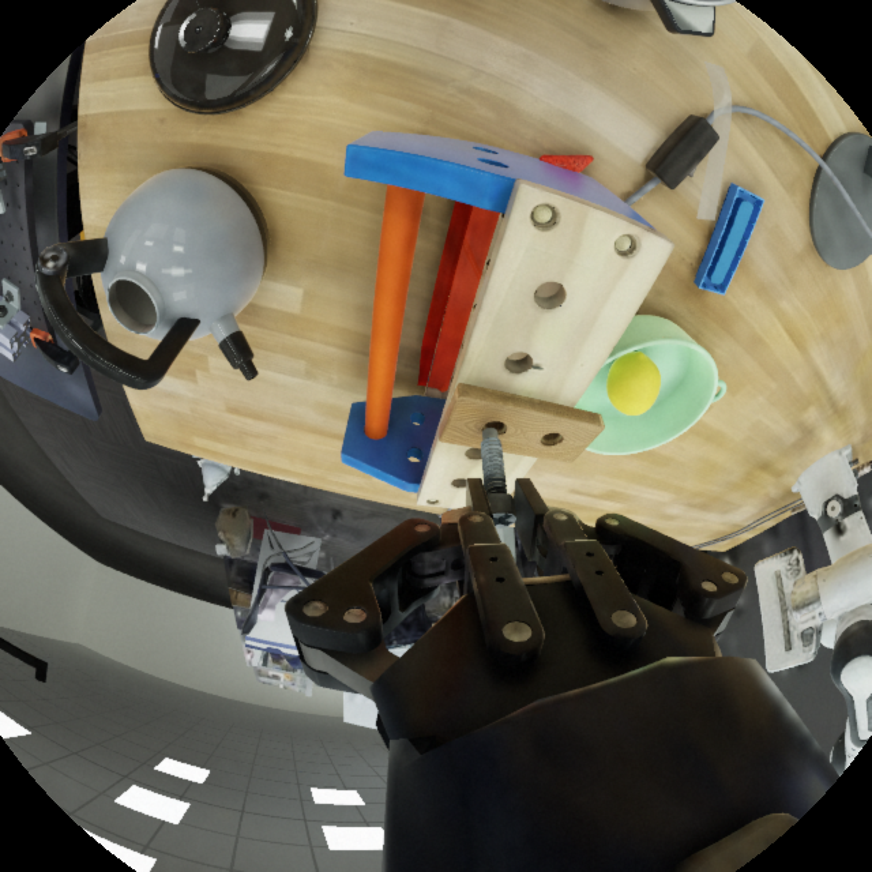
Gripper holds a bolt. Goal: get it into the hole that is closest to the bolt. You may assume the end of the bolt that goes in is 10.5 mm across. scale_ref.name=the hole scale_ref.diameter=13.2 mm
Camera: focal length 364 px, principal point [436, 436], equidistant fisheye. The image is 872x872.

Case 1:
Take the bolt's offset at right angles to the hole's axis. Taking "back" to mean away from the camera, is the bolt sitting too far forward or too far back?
too far forward
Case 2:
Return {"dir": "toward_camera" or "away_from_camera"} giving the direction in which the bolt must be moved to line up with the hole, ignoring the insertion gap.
{"dir": "away_from_camera"}
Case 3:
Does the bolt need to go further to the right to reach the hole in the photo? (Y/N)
Y
